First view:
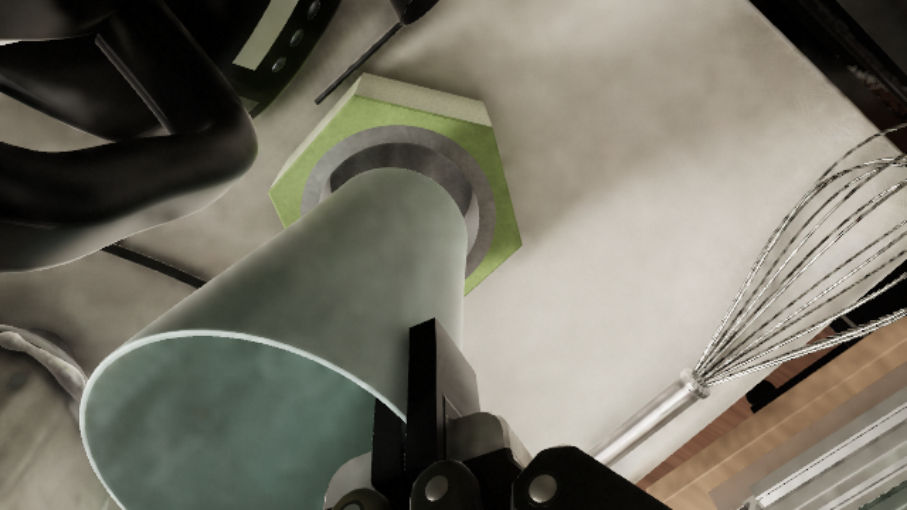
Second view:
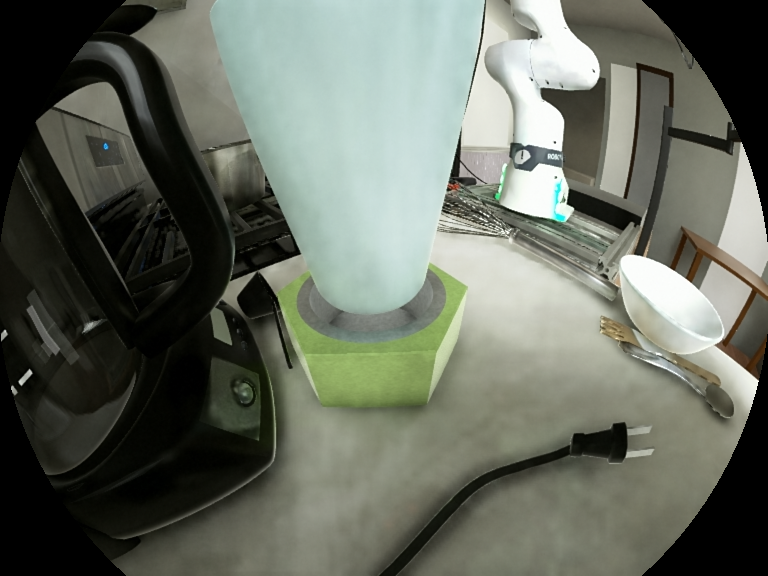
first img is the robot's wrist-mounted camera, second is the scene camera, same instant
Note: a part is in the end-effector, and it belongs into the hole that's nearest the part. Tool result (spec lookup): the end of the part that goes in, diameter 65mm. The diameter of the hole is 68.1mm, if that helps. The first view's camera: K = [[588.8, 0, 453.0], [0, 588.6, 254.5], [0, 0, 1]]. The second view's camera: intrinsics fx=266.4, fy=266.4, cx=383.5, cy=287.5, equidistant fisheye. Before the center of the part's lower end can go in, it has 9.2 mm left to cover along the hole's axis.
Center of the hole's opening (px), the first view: (399, 220)
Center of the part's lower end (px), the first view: (399, 230)
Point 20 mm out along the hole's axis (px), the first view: (397, 241)
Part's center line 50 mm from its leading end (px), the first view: (363, 297)
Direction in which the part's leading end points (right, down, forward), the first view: [0.16, -0.49, 0.85]
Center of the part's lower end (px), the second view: (370, 274)
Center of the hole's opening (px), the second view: (370, 289)
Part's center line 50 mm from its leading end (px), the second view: (362, 187)
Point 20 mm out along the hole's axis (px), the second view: (369, 256)
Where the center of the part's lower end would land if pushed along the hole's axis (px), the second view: (371, 289)
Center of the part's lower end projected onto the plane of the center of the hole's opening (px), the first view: (399, 220)
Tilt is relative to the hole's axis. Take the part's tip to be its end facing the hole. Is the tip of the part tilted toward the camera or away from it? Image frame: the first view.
toward
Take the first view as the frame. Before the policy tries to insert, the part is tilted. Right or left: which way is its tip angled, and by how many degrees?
Right, 12 degrees
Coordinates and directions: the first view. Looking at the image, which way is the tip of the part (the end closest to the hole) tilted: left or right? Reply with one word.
right
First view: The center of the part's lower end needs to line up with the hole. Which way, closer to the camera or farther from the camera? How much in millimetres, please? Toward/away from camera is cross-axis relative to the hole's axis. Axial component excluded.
Closer, 0.3 mm
